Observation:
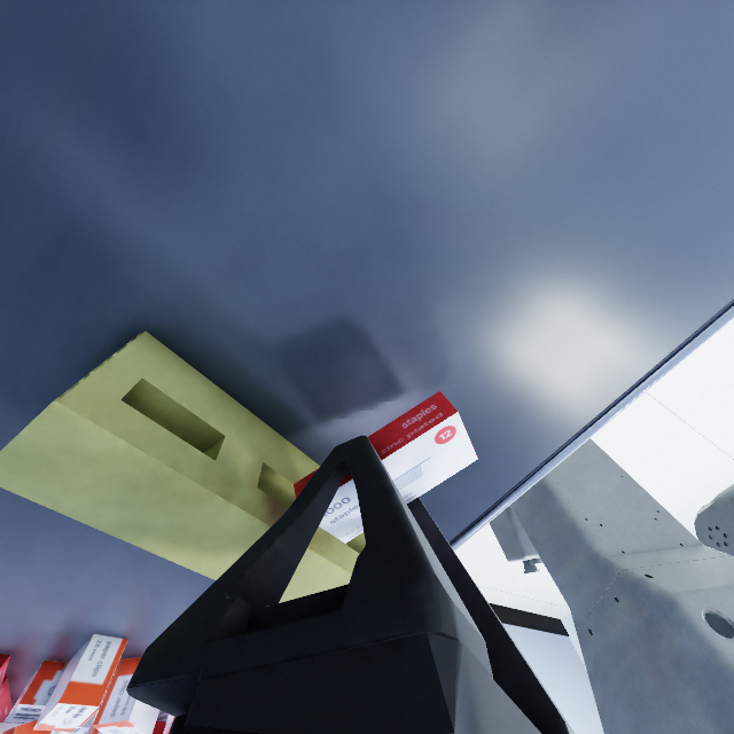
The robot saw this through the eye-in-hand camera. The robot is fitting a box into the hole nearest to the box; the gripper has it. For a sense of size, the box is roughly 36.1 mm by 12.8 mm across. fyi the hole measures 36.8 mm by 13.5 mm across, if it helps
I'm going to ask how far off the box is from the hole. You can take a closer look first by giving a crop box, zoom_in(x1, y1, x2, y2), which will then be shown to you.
zoom_in(210, 410, 500, 700)
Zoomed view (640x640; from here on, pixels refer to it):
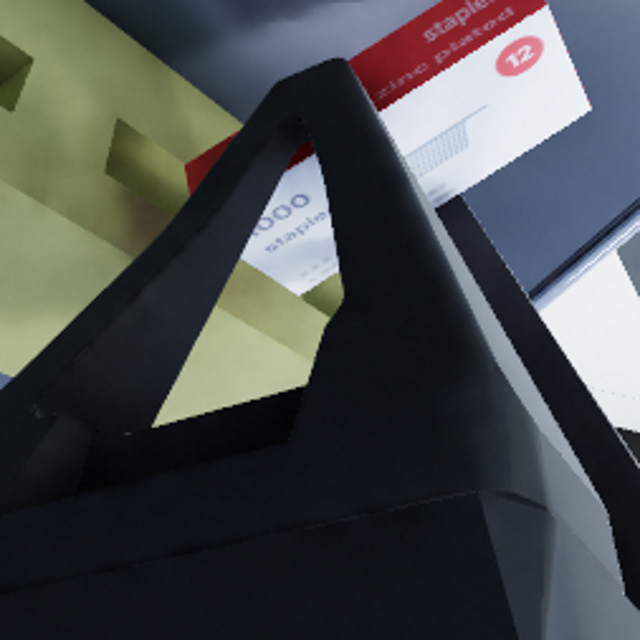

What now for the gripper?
Swing the box's rear end 12.8° toward the camera, pivoting on its leading end. Roll it 10.9° clockwise, as seen from its rear end. Shift the box 13 mm up in the image and 6 mm away from the camera. Then slide it straight in.

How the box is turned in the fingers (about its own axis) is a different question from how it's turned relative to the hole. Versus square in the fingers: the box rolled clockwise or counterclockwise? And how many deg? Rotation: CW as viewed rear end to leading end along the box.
counterclockwise, 15.2°

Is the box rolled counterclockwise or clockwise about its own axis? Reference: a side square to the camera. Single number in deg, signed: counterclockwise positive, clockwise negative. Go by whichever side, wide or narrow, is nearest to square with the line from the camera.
-33.4
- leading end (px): (243, 234)
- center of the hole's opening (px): (179, 189)
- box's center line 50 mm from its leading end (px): (472, 88)
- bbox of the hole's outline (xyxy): [104, 116, 241, 260]
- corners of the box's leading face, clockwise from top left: (182, 164), (281, 237), (298, 297), (194, 229)
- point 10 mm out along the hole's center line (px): (217, 165)
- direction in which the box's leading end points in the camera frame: [-0.84, 0.54, 0.00]
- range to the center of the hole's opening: 15.4 cm
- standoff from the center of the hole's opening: 12 mm
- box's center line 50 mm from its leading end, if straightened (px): (468, 95)
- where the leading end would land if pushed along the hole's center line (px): (194, 264)
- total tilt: 12.8°
